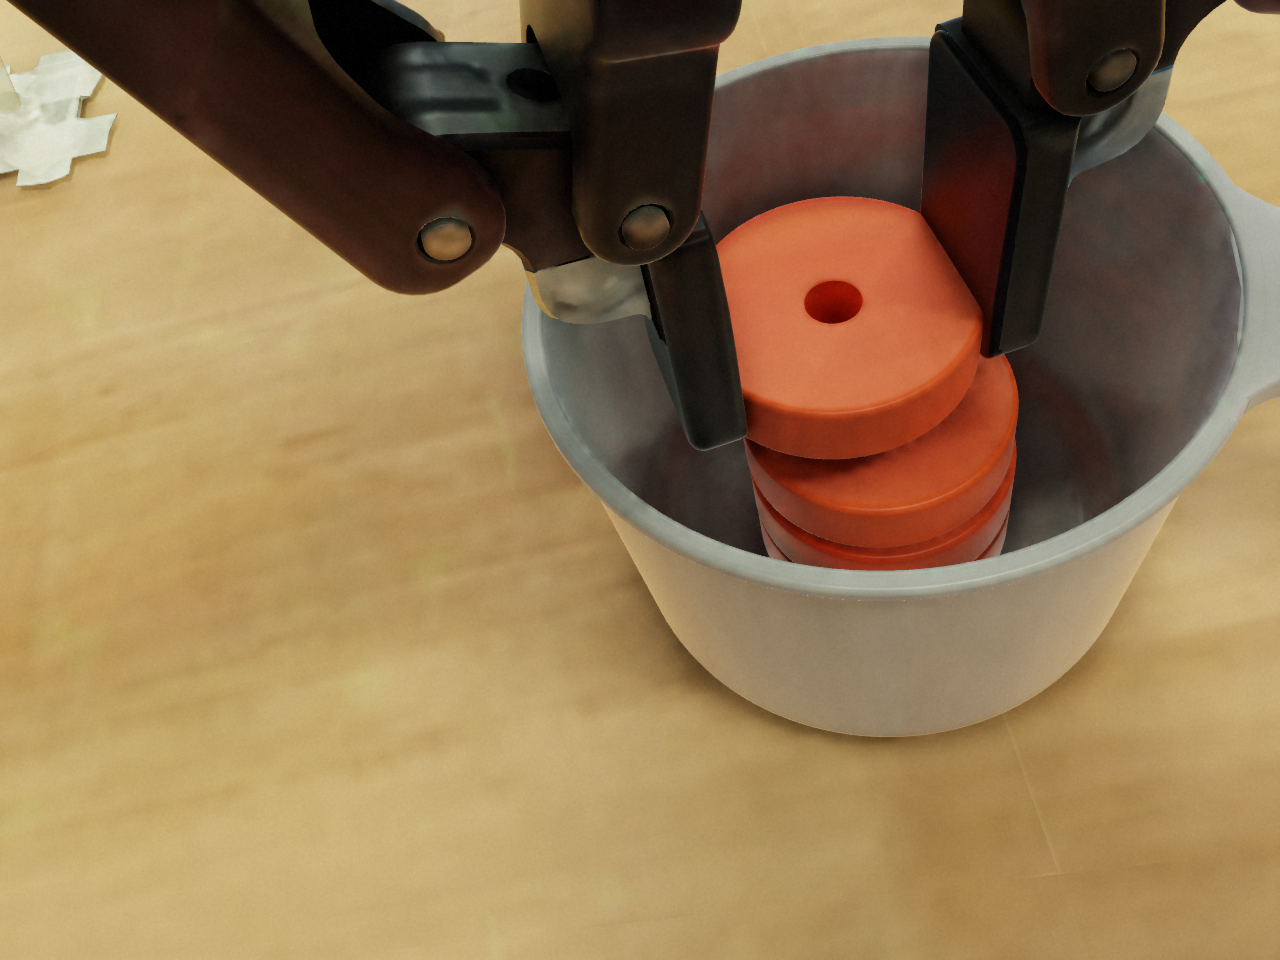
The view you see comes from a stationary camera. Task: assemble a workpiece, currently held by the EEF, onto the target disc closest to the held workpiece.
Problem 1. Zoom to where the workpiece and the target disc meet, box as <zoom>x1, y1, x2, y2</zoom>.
<zoom>580, 70, 1180, 670</zoom>
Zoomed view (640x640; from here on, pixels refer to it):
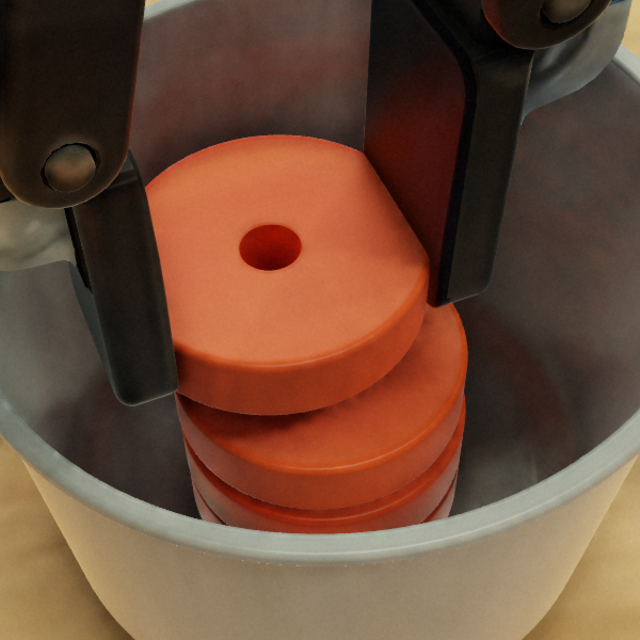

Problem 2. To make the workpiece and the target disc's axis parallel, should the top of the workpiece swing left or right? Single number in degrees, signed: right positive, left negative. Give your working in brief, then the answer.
Bottom at (270, 297)
10 mm back along its center line: (269, 242)
If it were straight, that would be at (267, 243)
The difference has a component of 1.4 px right
At about 8.53 px/mm, that's 1.4 / 8.53 = 0.2 mm
Its top leans asin(0.2 / 10) = 1° that way, so its bottom points left
Answer: -1

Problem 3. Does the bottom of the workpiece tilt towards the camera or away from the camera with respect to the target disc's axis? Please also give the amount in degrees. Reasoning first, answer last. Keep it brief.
If it were straight, the workpiece would be seen about 39° from end-on
It's seen about 40° from end-on
Its top leans 40 - 39 = 1° away from the camera, so its bottom points towards the camera
Answer: 1° towards

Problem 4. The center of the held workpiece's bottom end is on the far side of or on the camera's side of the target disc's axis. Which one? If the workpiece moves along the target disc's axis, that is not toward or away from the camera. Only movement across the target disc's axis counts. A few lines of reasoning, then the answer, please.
Bottom at (270, 297), target disc at (315, 347)
Gap along the axis ≈ 7.5 mm
Pushed straight on, it lands at (272, 333)
Its miss has a component of 15.4 px away from the camera
Scale that way ≈ 6.2 px/mm
Offset = 15.4 / 6.2 = 2.5 mm
Answer: far side

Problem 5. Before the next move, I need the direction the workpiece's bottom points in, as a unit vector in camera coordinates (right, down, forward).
[0.15, 0.56, 0.81]

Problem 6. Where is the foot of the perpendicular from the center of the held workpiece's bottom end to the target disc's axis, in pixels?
(314, 310)
